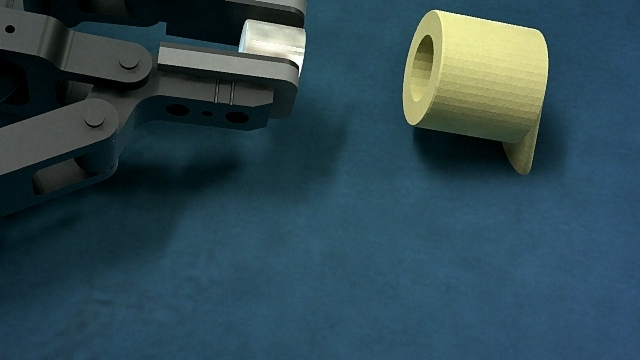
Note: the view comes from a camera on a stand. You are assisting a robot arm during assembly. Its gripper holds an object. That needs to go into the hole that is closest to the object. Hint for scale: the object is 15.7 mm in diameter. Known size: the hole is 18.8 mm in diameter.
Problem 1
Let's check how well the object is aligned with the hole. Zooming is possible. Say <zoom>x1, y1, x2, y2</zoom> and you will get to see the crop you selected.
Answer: <zoom>220, 0, 550, 330</zoom>
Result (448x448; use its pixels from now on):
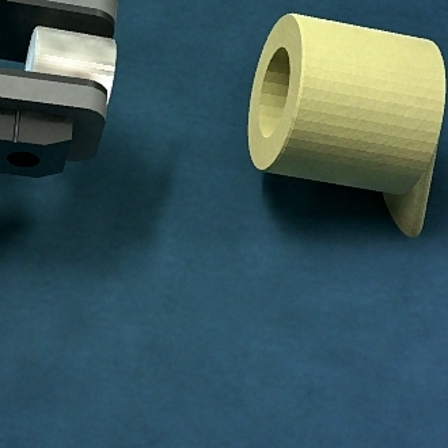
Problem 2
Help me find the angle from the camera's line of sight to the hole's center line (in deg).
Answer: 73 deg
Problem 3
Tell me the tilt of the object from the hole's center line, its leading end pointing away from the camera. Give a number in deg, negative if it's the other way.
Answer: -3
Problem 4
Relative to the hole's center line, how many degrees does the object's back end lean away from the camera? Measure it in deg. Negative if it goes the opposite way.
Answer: 3
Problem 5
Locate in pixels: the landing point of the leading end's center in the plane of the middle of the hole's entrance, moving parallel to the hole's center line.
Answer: (265, 105)
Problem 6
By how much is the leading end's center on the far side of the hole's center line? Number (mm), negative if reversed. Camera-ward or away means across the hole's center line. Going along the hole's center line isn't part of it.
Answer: 4.5
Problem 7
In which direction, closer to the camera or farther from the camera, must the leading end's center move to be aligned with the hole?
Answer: Closer
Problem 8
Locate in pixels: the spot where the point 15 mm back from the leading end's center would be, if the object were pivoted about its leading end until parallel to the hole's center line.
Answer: (36, 64)
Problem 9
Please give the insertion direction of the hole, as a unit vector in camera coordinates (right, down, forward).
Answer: [0.96, 0.15, 0.22]
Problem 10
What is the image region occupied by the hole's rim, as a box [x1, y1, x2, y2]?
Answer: [258, 46, 290, 137]
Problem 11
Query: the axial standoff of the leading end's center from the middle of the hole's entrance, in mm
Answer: 34.0 mm
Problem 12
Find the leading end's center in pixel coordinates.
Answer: (108, 77)
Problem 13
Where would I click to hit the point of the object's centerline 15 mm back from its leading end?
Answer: (35, 65)
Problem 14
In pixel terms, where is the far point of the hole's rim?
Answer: (261, 90)
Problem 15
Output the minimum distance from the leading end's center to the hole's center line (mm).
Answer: 5.4 mm
